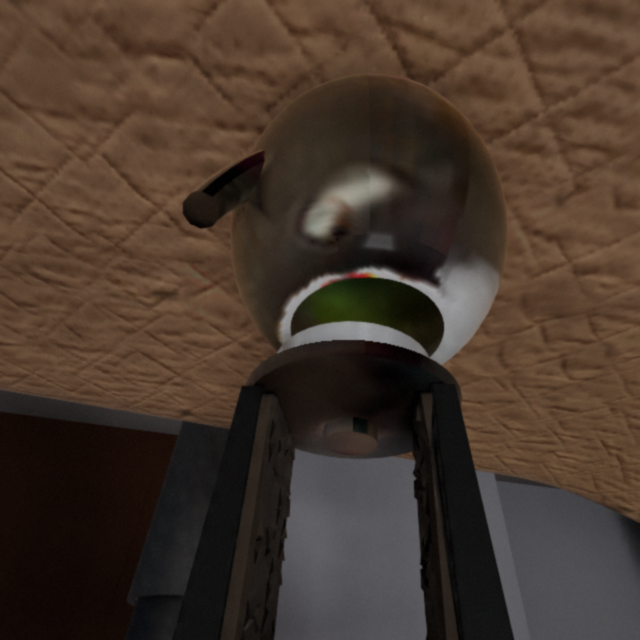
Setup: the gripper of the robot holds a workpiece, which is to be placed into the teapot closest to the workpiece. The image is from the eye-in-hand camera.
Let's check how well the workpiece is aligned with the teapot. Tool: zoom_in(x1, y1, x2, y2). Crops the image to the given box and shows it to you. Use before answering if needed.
zoom_in(160, 140, 450, 430)
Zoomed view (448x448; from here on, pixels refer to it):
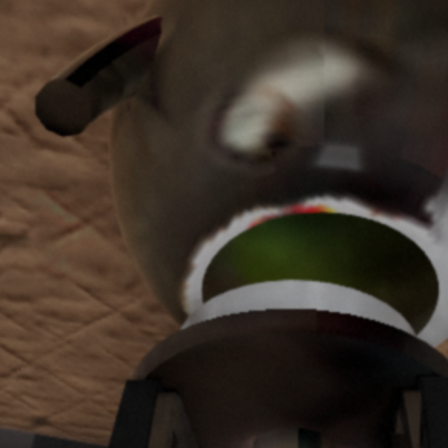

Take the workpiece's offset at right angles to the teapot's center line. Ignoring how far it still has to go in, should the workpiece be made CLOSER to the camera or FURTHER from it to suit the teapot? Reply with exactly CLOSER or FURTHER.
FURTHER

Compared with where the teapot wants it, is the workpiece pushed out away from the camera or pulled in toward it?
Pulled in

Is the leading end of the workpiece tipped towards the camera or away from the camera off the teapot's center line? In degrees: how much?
towards, 2.6°

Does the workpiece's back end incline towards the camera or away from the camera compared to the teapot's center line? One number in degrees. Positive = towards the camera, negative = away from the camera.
-2.6
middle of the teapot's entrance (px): x=318, y=300
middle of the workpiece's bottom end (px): x=296, y=357
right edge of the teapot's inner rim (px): x=438, y=300
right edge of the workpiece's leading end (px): x=418, y=359
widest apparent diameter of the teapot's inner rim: 238 px
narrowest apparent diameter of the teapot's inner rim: 157 px
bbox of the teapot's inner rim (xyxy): [201, 211, 438, 369]
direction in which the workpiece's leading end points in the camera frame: [0.07, -0.76, 0.65]
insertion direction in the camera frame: [0.06, -0.73, 0.68]
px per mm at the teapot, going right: 6.0
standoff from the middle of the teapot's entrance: 16 mm
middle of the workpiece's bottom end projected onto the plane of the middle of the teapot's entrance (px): x=297, y=279
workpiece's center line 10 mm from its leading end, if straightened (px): x=295, y=416
